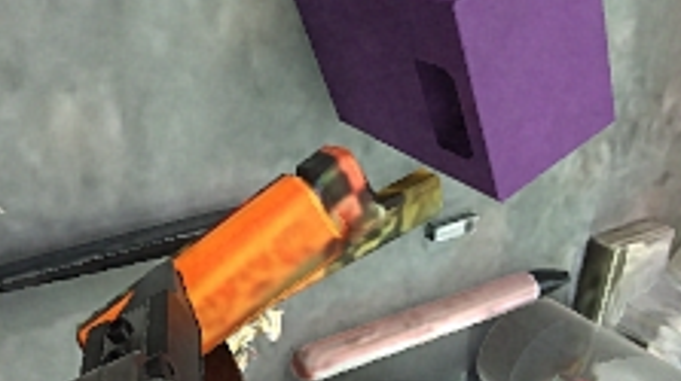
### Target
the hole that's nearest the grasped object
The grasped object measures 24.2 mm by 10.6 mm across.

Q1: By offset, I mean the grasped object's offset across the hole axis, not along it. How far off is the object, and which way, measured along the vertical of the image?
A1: 1.8 mm toward the bottom
